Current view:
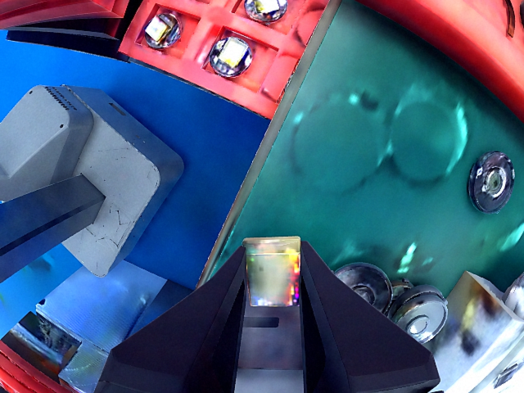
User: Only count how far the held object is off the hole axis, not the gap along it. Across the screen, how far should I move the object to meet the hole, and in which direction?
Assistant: 12.8 mm to the left

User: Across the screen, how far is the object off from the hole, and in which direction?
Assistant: 12.8 mm to the right

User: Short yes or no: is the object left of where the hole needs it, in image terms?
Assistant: No

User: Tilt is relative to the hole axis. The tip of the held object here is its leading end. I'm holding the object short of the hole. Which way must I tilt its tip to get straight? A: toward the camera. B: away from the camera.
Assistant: B

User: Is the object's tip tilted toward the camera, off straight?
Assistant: Yes.

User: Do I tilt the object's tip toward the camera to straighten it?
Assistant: No.

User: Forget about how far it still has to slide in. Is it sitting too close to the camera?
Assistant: Yes

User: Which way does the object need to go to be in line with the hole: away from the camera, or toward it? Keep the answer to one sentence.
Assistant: It needs to go away from the camera.

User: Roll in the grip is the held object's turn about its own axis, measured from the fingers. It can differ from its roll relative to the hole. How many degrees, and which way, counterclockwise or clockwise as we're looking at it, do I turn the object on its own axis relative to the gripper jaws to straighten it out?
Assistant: 4 degrees counterclockwise

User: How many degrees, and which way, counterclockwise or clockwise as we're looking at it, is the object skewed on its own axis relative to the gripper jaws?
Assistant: 4 degrees clockwise

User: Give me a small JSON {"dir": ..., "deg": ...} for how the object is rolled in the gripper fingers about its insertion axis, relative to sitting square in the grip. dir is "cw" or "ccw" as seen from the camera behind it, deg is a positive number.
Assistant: {"dir": "cw", "deg": 4}
